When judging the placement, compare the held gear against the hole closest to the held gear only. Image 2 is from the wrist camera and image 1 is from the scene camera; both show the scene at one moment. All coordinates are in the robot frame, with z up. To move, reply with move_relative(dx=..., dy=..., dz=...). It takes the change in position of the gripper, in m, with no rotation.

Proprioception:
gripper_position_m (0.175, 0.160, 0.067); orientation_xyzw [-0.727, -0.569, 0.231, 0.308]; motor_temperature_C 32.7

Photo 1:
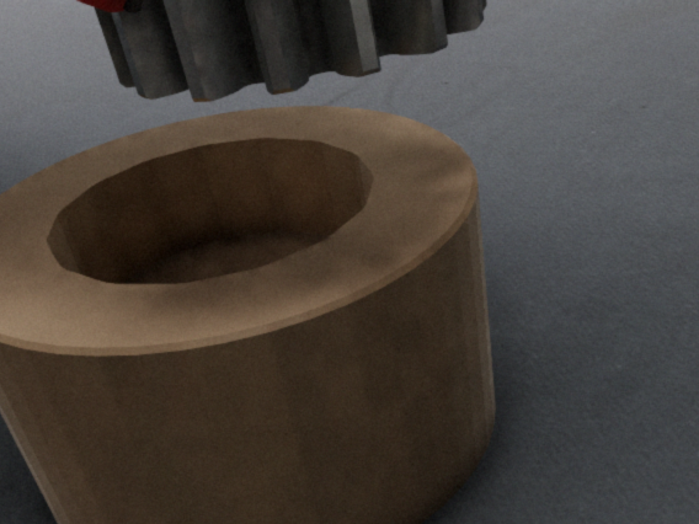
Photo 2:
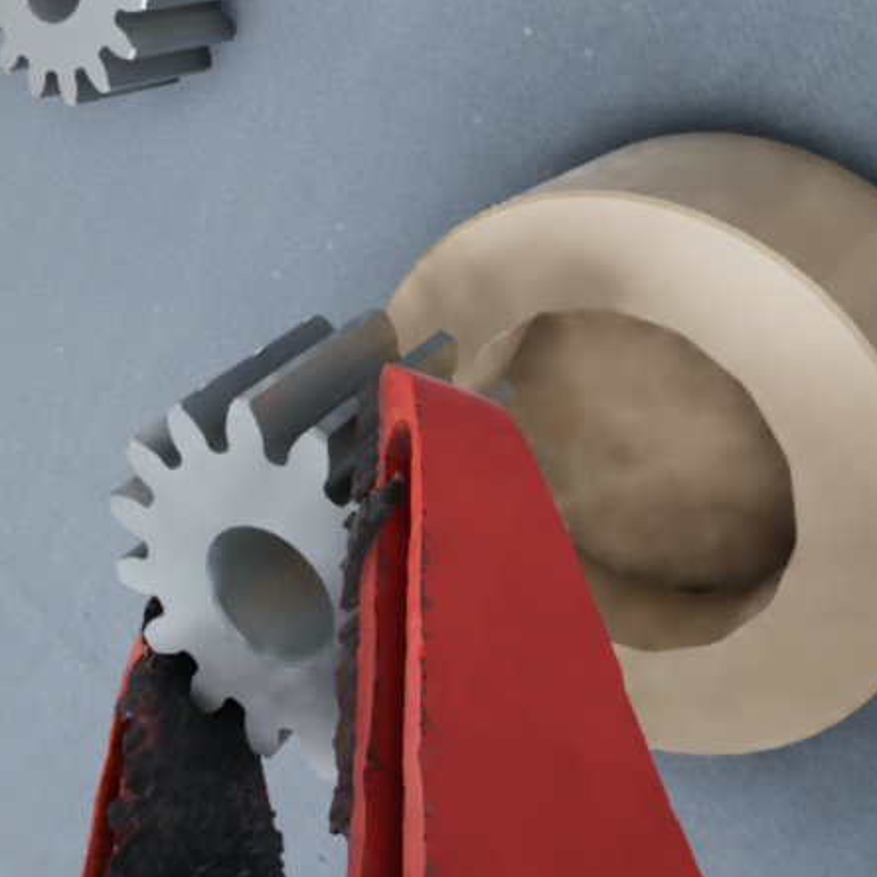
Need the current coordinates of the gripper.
(0.175, 0.160, 0.067)
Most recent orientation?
[-0.727, -0.569, 0.231, 0.308]
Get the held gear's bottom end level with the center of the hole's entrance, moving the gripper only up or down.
move_relative(dx=0.000, dy=0.000, dz=-0.020)
